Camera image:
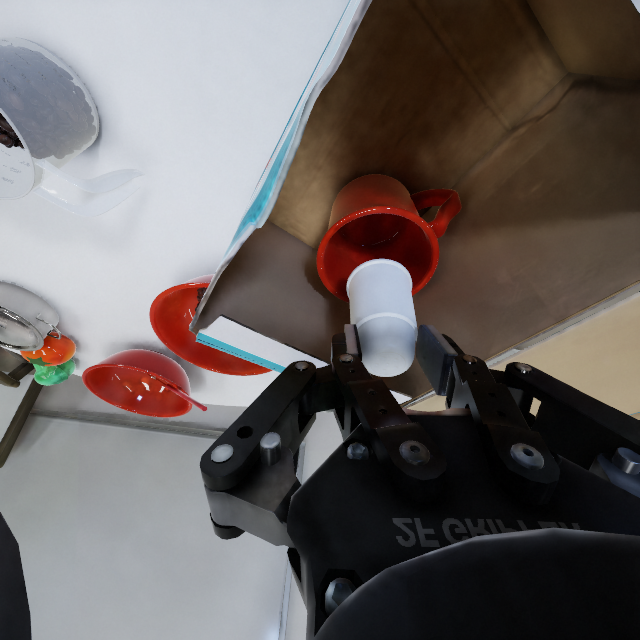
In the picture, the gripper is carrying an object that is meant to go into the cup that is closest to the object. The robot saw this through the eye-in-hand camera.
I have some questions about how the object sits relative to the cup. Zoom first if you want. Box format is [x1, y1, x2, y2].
[280, 160, 560, 440]
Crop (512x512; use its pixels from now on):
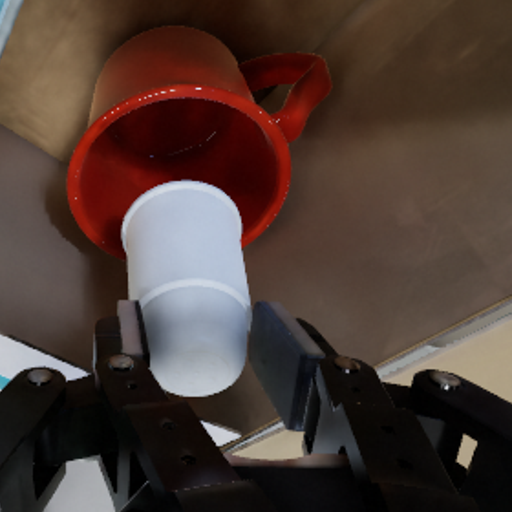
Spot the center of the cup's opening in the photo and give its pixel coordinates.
[175, 192]
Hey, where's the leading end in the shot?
[180, 229]
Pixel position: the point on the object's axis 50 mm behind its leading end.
[189, 320]
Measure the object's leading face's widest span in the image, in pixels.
119 px
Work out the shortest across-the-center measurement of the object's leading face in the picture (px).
95 px
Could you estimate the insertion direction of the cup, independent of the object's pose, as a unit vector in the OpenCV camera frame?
[0.07, -0.73, 0.68]
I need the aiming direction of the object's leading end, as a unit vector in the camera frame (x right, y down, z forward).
[0.08, -0.67, 0.74]
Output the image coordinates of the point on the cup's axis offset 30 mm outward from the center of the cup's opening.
[180, 240]
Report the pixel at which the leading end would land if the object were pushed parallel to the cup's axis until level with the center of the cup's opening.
[177, 198]
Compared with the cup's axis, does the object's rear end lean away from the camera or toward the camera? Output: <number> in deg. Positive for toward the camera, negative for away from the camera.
+5
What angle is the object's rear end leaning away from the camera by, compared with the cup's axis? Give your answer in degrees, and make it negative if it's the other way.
-5
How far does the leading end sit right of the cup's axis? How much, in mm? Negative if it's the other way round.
0
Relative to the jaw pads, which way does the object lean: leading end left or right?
Right
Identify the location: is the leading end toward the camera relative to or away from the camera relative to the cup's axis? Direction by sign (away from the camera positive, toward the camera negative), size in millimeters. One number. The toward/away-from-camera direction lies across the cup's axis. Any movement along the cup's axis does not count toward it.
+3
